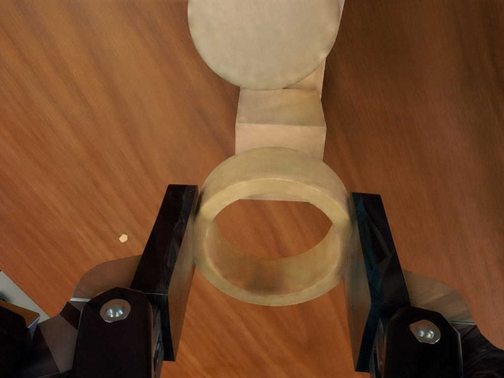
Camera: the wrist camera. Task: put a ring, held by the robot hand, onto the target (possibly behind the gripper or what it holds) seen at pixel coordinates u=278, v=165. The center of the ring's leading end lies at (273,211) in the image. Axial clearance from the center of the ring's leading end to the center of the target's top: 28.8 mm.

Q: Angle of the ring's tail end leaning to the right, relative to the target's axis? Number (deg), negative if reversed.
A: -1

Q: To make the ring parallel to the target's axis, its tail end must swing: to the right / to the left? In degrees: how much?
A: 1 deg right

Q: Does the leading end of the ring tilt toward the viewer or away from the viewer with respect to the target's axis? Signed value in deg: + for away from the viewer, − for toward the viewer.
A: 0

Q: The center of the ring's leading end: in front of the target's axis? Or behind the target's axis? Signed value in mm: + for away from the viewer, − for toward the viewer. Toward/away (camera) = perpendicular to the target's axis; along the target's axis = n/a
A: -3

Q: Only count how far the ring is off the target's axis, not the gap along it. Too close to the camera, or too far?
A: Too close.
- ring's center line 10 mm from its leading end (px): (272,235)
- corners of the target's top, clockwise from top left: (234,123), (327,127), (318,203), (234,199)
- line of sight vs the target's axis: 31 deg
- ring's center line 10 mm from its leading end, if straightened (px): (273,235)
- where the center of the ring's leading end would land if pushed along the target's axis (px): (273,157)
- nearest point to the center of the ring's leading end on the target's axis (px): (279,220)
